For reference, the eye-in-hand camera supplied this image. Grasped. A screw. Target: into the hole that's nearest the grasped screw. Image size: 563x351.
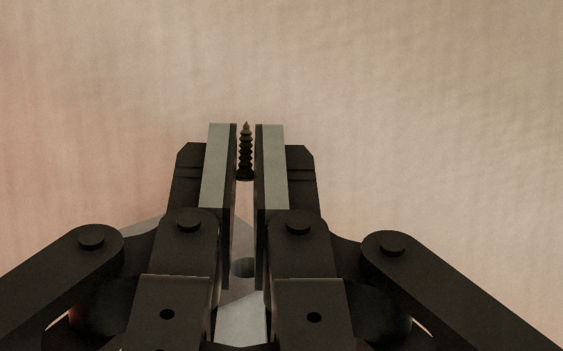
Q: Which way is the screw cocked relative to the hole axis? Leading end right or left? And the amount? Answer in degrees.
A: 4 degrees left
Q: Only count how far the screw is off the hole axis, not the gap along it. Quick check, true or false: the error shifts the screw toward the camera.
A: False
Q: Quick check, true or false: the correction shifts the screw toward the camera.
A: True
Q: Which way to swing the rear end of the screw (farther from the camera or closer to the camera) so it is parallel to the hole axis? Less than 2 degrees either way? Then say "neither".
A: closer
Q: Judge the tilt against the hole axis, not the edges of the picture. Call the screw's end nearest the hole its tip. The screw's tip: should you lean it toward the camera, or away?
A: away
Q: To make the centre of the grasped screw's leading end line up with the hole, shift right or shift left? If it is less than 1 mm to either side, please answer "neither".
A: neither
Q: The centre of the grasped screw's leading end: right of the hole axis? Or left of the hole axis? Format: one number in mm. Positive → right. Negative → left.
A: 0.3
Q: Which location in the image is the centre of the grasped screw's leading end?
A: [244, 180]
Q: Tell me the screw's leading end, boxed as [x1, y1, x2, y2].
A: [232, 177, 257, 182]
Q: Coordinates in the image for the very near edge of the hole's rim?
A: [248, 278]
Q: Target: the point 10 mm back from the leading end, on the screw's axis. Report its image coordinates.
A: [245, 140]
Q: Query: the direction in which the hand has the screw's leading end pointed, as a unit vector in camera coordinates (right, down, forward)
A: [-0.03, 0.99, 0.10]
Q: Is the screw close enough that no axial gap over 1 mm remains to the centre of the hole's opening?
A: no
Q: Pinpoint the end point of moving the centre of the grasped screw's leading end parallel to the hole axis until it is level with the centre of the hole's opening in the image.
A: [249, 263]
